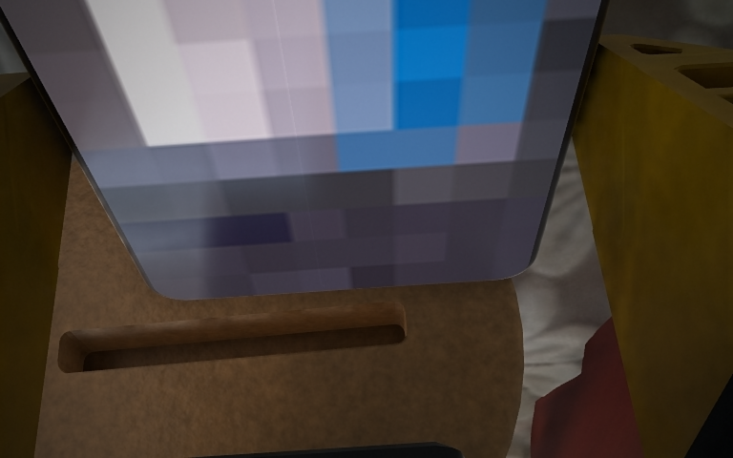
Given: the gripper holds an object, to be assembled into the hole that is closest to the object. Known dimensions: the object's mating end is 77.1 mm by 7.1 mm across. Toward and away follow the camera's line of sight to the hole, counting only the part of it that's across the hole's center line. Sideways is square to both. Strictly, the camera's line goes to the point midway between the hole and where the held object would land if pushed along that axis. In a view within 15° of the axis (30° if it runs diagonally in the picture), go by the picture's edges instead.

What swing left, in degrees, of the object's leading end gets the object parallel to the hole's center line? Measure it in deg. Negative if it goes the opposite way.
-3

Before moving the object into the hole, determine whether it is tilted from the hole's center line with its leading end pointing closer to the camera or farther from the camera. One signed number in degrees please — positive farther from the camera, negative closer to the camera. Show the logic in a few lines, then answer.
Leading end at (341, 279)
50 mm back along its center line: (323, 121)
If it were straight, that would be at (318, 148)
The difference has a component of 25.3 px farther from the camera
At about 5.61 px/mm, that's 25.3 / 5.61 = 4.5 mm
Its rear end leans asin(4.5 / 50) = 5° that way, so its leading end points closer to the camera
So: -5

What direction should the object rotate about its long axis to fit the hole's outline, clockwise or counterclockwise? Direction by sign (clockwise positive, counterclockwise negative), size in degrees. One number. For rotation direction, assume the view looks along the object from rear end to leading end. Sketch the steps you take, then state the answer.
Across its leading end, its midline runs from (171, 290) to (511, 268)
Matched to the hole, that would run from (171, 293) to (511, 265)
So it's rolled about 1° clockwise
So: -1

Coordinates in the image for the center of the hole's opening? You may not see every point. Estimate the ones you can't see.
(232, 337)

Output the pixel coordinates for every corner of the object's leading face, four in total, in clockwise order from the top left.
(172, 276), (509, 254), (514, 282), (170, 304)

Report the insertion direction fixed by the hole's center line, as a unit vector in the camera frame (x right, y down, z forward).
[0.04, 0.45, 0.89]

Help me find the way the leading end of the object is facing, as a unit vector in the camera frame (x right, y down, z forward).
[0.03, 0.54, 0.84]

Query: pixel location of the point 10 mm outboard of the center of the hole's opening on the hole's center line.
(223, 322)

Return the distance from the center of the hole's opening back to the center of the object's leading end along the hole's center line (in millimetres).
23.5

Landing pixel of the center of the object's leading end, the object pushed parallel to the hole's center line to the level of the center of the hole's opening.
(348, 319)

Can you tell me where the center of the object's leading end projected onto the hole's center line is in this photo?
(210, 299)
